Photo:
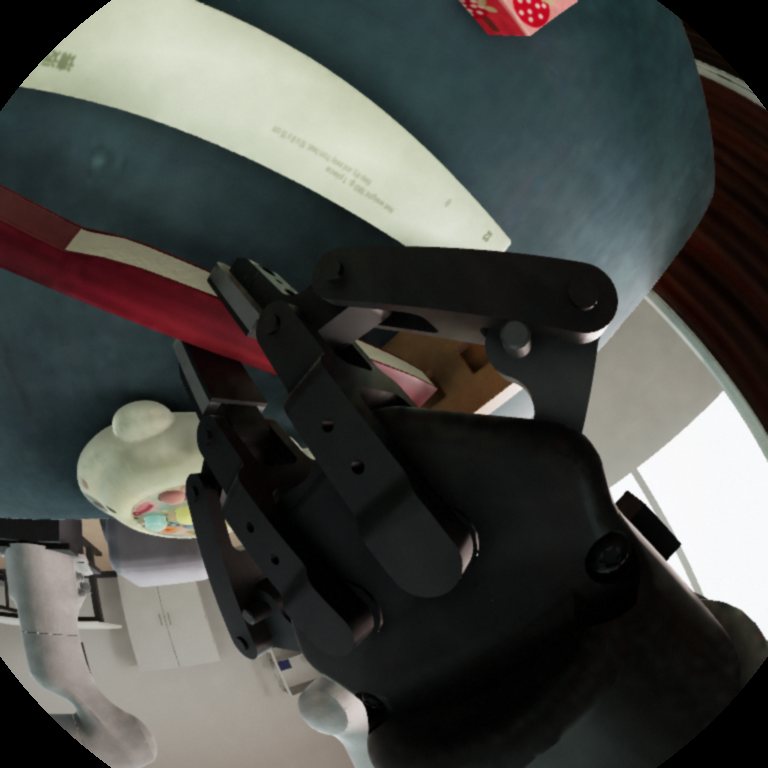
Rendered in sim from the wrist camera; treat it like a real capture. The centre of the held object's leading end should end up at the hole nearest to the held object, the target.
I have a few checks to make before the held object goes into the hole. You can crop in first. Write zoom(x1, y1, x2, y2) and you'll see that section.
zoom(360, 340, 490, 470)
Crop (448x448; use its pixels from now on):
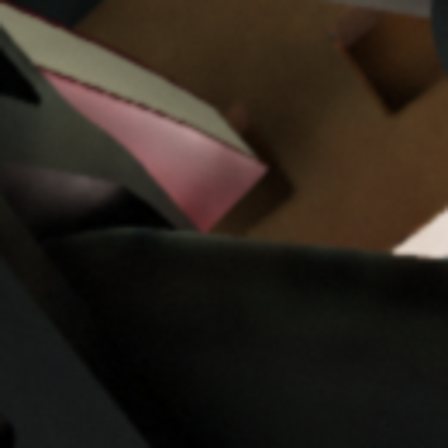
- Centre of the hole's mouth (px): [196, 202]
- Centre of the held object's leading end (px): [182, 195]
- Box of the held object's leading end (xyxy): [100, 103, 270, 287]
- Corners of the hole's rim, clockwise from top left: [104, 210], [239, 100], [298, 193], [153, 304]
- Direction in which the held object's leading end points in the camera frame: [0.55, 0.23, 0.80]
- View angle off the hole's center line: 32.0 degrees
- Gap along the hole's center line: 10.3 mm
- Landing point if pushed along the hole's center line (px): [207, 206]
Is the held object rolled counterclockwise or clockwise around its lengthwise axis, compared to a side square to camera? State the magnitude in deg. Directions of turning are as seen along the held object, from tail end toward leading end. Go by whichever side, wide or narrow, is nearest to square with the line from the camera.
25.1 degrees clockwise
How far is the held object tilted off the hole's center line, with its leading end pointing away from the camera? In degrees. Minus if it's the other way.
+1.7
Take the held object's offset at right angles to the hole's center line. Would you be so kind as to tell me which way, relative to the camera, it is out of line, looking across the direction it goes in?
Toward the camera
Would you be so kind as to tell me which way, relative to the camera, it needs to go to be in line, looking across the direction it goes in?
Away from the camera
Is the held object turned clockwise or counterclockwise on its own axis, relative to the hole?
Counterclockwise
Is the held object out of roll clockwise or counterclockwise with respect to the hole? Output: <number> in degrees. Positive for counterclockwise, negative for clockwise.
+7.6
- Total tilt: 1.7 degrees
